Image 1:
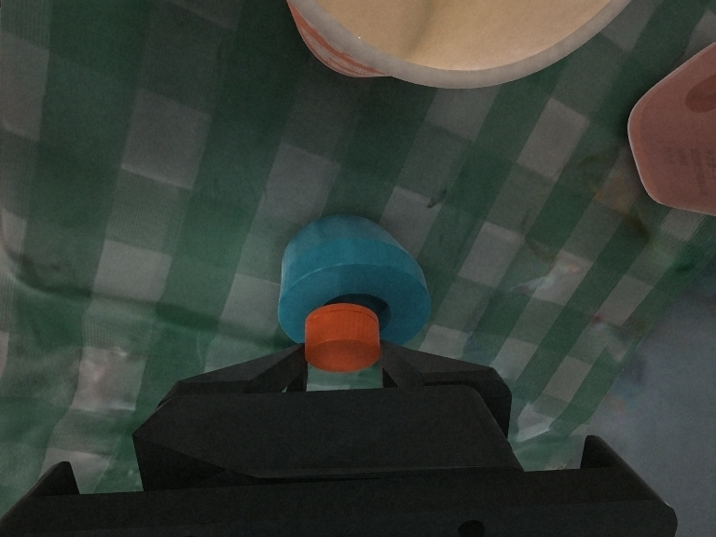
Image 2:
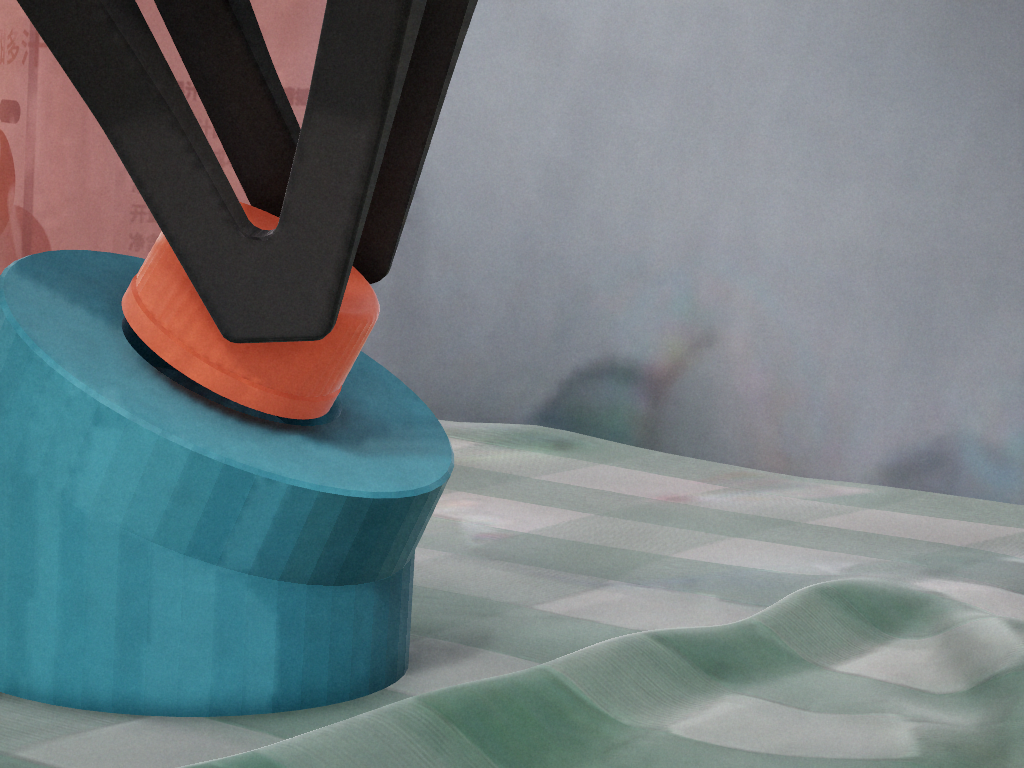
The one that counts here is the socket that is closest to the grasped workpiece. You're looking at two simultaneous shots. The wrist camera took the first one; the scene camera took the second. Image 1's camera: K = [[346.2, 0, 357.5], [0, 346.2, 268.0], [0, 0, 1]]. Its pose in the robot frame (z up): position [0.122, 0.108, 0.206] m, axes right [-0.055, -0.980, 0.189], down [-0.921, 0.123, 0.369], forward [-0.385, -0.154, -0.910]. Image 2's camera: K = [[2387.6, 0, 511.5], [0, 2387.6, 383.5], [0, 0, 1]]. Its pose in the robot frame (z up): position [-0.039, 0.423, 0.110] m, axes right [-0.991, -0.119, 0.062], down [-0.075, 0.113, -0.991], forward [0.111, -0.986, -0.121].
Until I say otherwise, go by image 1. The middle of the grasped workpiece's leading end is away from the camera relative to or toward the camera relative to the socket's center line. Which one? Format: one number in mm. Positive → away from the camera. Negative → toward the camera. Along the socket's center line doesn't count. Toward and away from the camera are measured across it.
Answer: -0.5
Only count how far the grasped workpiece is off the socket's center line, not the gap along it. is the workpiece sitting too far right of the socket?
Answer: no
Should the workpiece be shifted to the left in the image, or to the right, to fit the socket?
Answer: It should be shifted to the right.
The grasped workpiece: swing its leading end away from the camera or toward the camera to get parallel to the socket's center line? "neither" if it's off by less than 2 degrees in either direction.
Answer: Away
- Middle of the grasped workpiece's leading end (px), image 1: [342, 324]
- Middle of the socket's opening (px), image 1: [355, 317]
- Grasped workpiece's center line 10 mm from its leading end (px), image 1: [342, 344]
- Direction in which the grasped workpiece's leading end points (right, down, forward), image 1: [-0.05, -0.76, 0.64]
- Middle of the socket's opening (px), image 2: [233, 364]
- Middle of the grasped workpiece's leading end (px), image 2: [228, 351]
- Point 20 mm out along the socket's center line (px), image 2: [286, 242]
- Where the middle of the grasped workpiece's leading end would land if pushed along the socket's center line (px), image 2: [218, 373]
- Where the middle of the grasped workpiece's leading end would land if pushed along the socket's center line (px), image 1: [341, 317]
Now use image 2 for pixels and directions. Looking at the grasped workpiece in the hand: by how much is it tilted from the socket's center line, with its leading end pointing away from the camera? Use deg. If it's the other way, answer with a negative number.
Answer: +1
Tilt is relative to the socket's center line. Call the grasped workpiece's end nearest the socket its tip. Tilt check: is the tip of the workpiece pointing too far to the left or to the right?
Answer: left
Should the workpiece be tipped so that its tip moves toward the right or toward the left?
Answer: Its tip should move toward the right.
